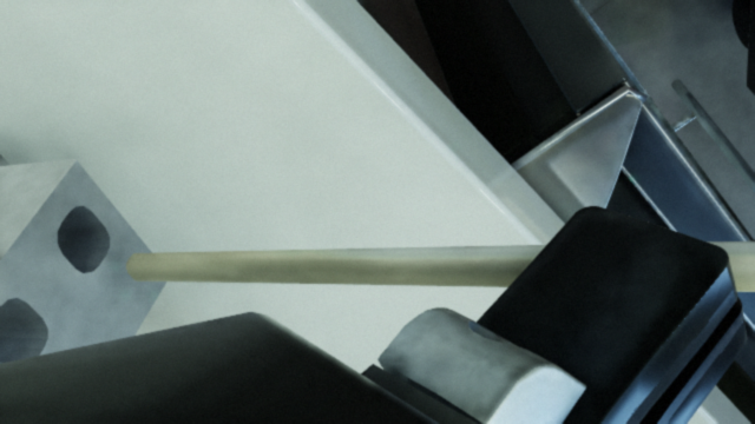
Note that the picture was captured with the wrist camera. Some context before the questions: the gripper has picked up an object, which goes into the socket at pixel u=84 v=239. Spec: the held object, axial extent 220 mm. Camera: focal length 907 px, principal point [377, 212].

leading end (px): [136, 267]
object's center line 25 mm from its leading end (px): [248, 267]
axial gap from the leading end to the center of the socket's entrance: 6.4 mm
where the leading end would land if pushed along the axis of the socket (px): [110, 267]

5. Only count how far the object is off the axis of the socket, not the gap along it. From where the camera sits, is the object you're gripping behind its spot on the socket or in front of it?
Behind

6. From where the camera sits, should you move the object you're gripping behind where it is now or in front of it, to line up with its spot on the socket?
In front

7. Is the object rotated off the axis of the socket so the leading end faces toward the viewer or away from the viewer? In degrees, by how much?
0°

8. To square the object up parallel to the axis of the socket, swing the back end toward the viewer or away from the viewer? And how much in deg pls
0°

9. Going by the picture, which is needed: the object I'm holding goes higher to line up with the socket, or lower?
higher

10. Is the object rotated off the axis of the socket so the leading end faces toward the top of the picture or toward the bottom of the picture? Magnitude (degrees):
1° up
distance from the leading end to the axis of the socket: 7.9 mm
